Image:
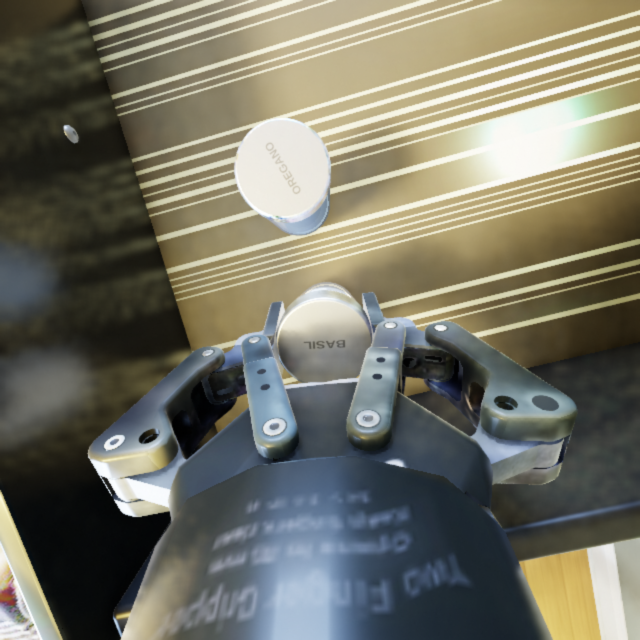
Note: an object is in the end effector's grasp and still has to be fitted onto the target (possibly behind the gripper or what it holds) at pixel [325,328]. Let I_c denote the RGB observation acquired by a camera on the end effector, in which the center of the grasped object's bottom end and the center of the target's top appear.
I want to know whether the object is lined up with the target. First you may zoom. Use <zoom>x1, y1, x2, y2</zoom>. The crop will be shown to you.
<zoom>230, 240, 400, 410</zoom>
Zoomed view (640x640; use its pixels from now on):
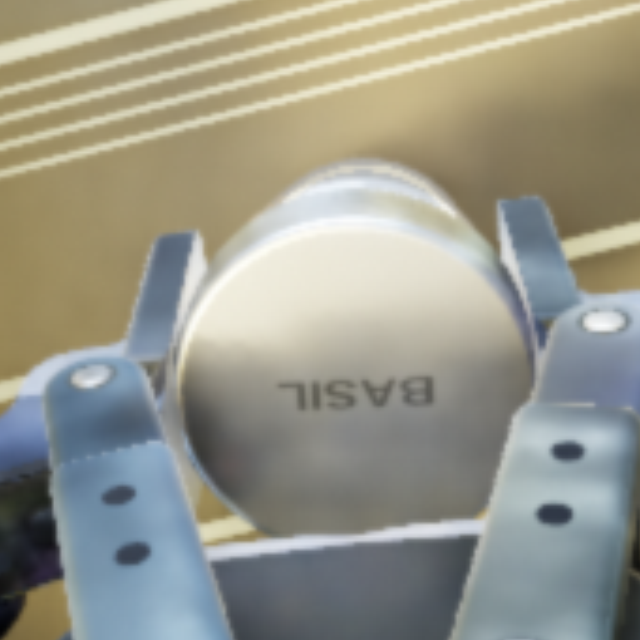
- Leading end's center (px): [357, 353]
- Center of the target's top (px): [358, 334]
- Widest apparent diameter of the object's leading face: 346 px
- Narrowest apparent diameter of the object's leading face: 318 px
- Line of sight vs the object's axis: 23 deg
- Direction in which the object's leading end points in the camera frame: [0.03, -0.35, 0.94]
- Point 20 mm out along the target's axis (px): [355, 362]
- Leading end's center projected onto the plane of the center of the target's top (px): [358, 334]
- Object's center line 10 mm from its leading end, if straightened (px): [355, 368]
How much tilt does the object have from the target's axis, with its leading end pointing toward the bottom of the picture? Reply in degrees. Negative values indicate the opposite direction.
-12
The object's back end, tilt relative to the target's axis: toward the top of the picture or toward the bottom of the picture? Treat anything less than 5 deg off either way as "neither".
Down
